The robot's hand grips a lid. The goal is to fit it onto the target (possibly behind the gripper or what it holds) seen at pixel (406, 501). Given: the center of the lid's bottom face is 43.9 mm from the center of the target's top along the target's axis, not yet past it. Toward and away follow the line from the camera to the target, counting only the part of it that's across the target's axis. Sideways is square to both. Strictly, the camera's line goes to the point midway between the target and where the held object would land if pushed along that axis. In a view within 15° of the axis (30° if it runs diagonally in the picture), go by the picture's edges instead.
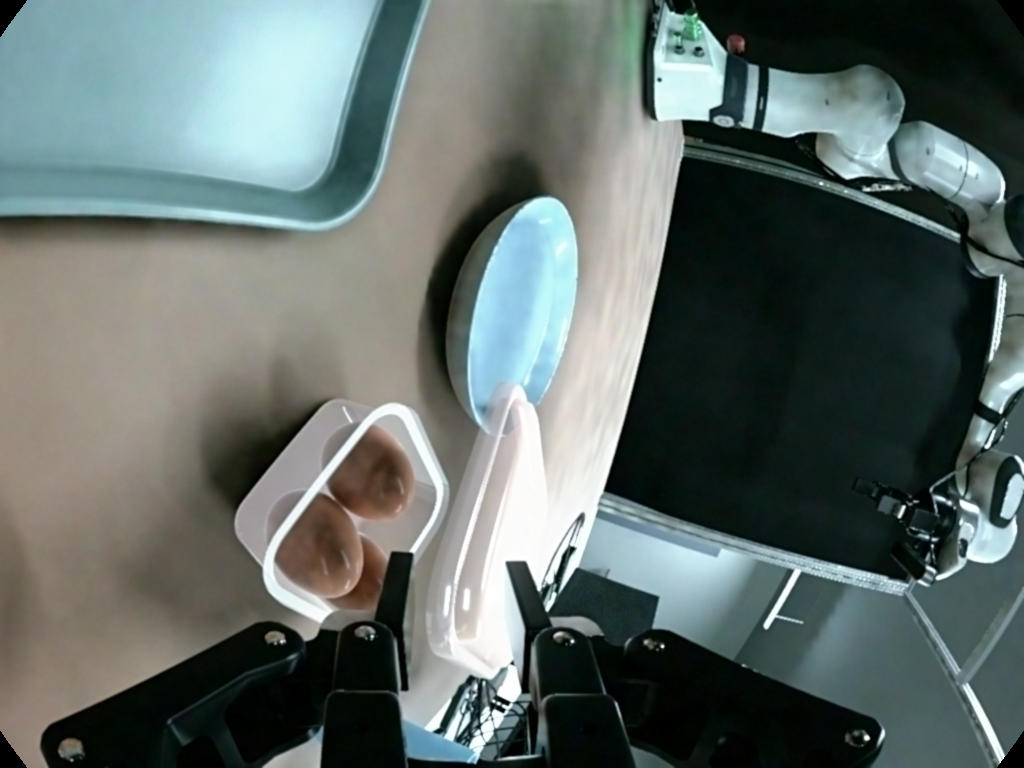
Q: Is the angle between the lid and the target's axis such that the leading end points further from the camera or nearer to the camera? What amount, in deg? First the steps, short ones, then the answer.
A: Leading end at [493, 543]
10 mm back along its center line: [518, 547]
If it were straight, that would be at [516, 553]
The difference has a component of 0.3 px further from the camera
At about 0.61 px/mm, that's 0.3 / 0.61 = 0.5 mm
Its back end leans asin(0.5 / 10) = 3° that way, so its leading end points nearer to the camera
So: nearer, 3°
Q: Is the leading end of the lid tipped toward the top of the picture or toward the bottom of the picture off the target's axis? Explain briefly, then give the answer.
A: Leading end at [493, 543]
10 mm back along its center line: [518, 547]
If it were straight, that would be at [516, 553]
The difference has a component of 6.5 px toward the top of the picture
At about 2.58 px/mm, that's 6.5 / 2.58 = 2.5 mm
Its back end leans asin(2.5 / 10) = 14° that way, so its leading end points toward the bottom of the picture
So: down
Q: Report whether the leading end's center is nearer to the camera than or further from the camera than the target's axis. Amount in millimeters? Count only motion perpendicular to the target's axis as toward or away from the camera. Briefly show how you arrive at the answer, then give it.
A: Leading end at [493, 543], target at [406, 501]
Gap along the axis ≈ 43.9 mm
Pushed straight on, it lands at [403, 500]
Its miss has a component of 2.4 px nearer to the camera
Scale that way ≈ 1.15 px/mm
Offset = 2.4 / 1.15 = 2.1 mm
So: nearer, 2.1 mm
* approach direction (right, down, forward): [-0.89, -0.27, 0.38]
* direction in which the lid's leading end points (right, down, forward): [-0.97, -0.07, 0.24]
